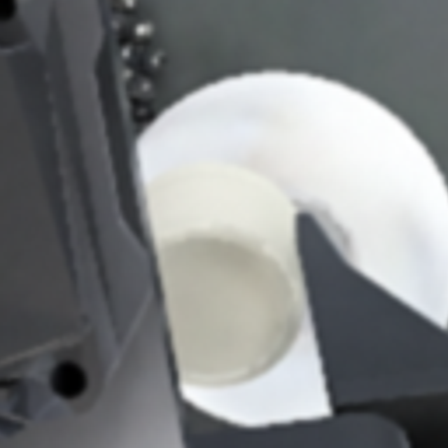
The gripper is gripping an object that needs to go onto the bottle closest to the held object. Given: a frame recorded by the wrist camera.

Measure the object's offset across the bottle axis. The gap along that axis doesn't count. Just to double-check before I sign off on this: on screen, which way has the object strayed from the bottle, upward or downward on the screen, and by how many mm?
Upward, 5.4 mm
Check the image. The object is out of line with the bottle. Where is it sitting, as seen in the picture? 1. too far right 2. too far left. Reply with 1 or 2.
2
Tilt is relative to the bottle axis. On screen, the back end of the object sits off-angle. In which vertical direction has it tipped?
Down
